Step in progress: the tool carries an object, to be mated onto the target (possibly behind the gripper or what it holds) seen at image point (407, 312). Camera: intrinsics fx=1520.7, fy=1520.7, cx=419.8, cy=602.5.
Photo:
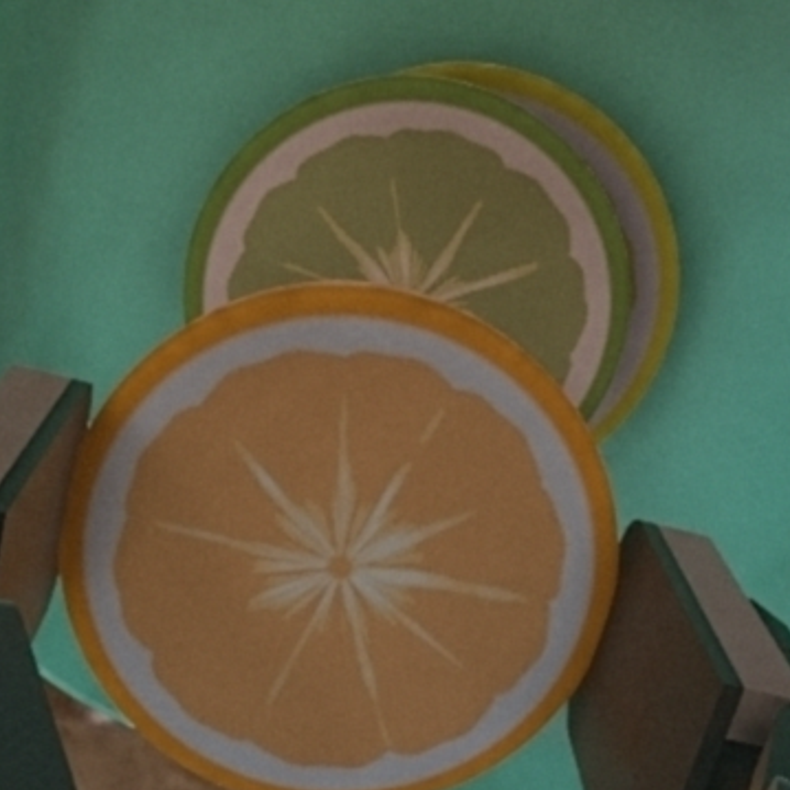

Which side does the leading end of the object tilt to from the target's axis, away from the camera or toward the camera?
away
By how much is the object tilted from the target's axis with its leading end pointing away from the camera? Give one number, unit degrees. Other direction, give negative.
5
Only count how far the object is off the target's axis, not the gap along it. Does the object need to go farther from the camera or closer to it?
Closer to the camera, by 11.0 mm.
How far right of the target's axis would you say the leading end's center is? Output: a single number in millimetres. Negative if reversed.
-6.6
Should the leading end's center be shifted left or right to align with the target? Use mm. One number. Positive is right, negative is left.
6.6
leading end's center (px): x=341, y=536
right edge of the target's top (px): x=632, y=316
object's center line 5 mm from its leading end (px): x=341, y=555
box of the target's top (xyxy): [183, 78, 633, 515]
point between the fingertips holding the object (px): x=342, y=567
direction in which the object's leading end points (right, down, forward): [-0.05, -0.38, 0.92]
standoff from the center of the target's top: 35.4 mm
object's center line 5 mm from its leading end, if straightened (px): x=339, y=560
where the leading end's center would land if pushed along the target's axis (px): x=348, y=404
